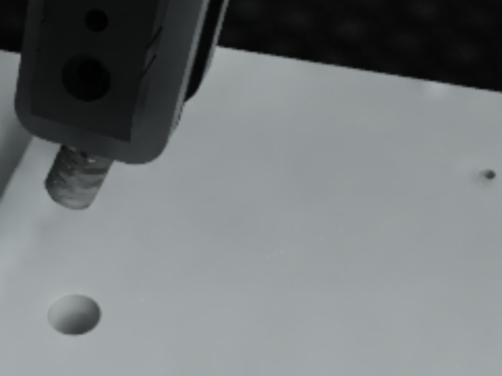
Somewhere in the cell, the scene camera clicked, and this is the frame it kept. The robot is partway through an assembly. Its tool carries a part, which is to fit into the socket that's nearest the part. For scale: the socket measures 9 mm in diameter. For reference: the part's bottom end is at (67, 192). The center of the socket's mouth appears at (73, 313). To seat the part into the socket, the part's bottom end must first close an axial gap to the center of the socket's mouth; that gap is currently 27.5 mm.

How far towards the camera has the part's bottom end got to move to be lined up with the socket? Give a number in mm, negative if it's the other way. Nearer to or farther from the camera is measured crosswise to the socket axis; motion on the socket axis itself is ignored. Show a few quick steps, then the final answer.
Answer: Bottom at (67, 192), socket at (73, 313)
Gap along the axis ≈ 27.5 mm
Pushed straight in, it lands at (70, 302)
Its miss has a component of 11.3 px away from the camera
Scale that way ≈ 4.48 px/mm
Offset = 11.3 / 4.48 = 2.5 mm
Answer: +2.5
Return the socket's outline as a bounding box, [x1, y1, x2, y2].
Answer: [48, 293, 99, 334]
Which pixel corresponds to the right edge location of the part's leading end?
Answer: (93, 199)
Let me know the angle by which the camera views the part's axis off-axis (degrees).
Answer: 54
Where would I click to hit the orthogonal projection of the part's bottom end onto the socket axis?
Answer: (71, 204)
